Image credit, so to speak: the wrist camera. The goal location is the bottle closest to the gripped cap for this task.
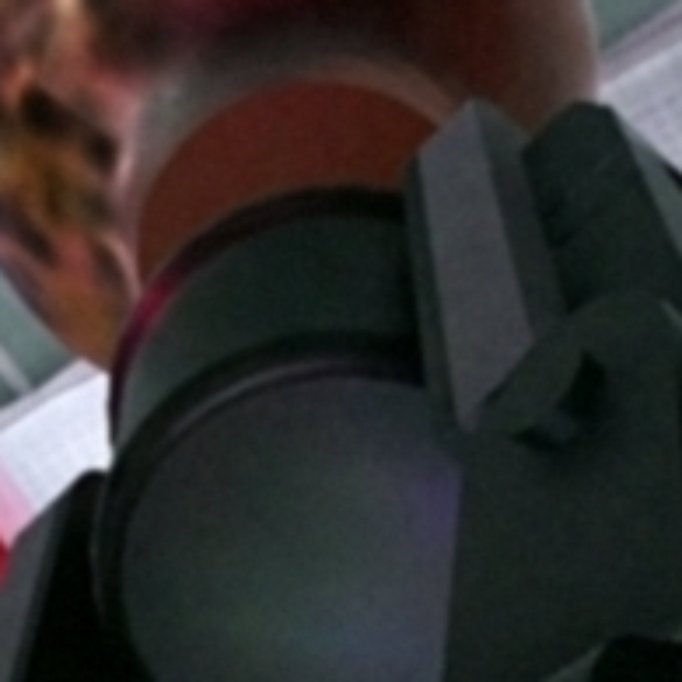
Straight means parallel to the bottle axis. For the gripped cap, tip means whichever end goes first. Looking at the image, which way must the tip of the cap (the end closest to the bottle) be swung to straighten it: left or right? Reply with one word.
left

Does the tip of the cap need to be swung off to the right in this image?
No.

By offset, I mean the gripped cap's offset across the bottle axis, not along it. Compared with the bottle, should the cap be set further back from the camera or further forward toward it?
Further forward

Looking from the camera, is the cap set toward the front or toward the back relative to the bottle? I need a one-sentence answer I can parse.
It is set toward the back.
